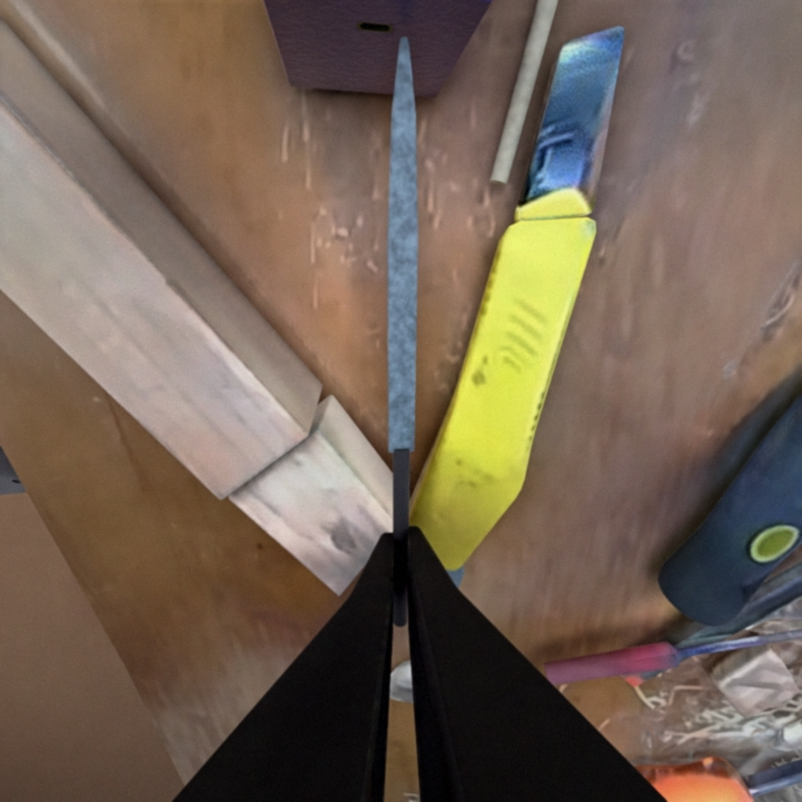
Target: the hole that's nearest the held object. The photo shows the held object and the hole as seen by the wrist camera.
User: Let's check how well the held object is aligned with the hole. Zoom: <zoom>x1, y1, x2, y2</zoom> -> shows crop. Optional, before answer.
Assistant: <zoom>270, 0, 500, 230</zoom>
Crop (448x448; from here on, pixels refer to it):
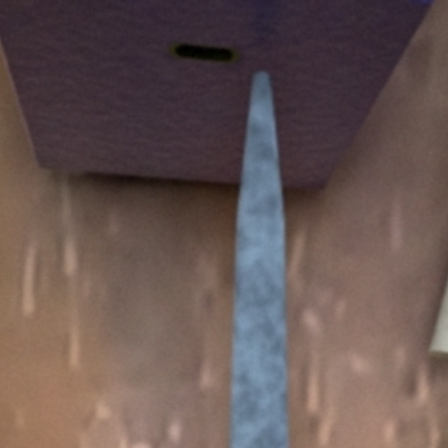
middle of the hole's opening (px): (204, 53)
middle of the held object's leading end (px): (261, 77)
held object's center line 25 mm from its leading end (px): (259, 364)
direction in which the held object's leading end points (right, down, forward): [0.00, -0.96, -0.29]
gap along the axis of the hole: 1.9 mm
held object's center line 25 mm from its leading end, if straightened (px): (256, 366)
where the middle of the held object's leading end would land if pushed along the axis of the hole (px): (261, 52)
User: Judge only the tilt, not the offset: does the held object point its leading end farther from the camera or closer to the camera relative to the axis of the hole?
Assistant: farther
